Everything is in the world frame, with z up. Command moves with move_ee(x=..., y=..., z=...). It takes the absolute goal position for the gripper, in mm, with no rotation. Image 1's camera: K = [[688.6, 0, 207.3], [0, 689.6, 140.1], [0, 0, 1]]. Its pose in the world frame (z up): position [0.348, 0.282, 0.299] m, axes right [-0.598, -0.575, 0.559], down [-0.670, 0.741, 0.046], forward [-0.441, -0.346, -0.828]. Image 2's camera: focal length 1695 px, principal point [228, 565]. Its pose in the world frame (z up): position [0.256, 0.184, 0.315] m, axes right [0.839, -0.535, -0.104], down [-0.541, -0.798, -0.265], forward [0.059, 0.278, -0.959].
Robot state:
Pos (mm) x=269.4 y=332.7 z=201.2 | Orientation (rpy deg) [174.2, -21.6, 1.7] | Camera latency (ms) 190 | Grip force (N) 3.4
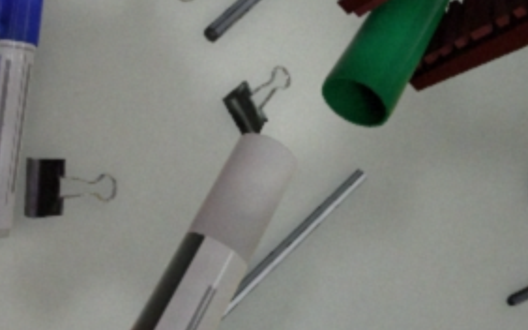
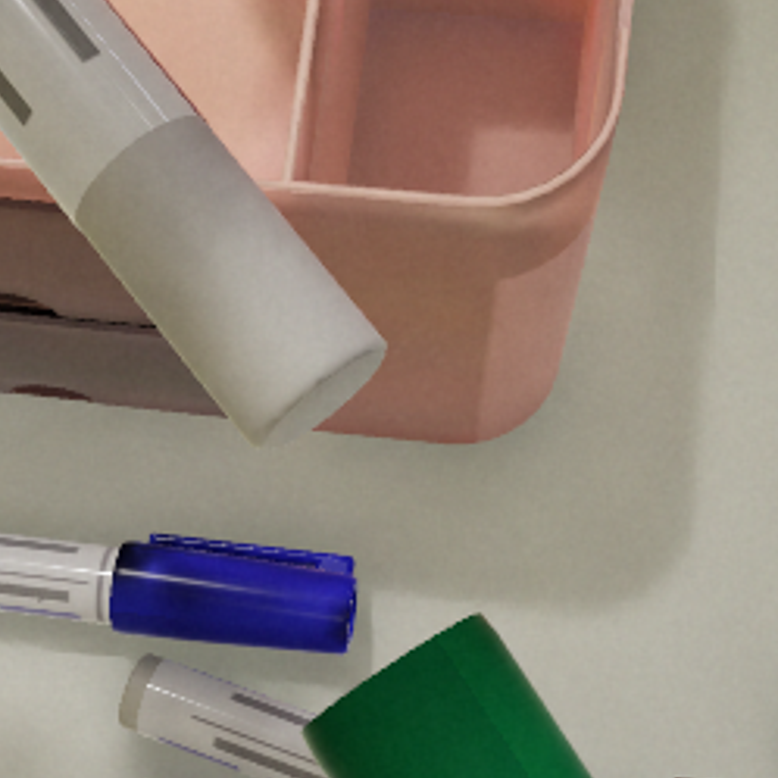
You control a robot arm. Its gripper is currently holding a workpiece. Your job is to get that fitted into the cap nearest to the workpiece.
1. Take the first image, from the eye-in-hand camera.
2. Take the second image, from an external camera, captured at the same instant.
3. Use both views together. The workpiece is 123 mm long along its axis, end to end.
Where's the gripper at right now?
x=269.4 y=332.7 z=201.2
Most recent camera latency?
190 ms
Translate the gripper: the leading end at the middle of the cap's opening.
move_ee(x=261.2, y=311.1, z=204.5)
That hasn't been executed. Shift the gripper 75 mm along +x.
move_ee(x=344.4, y=332.7, z=201.2)
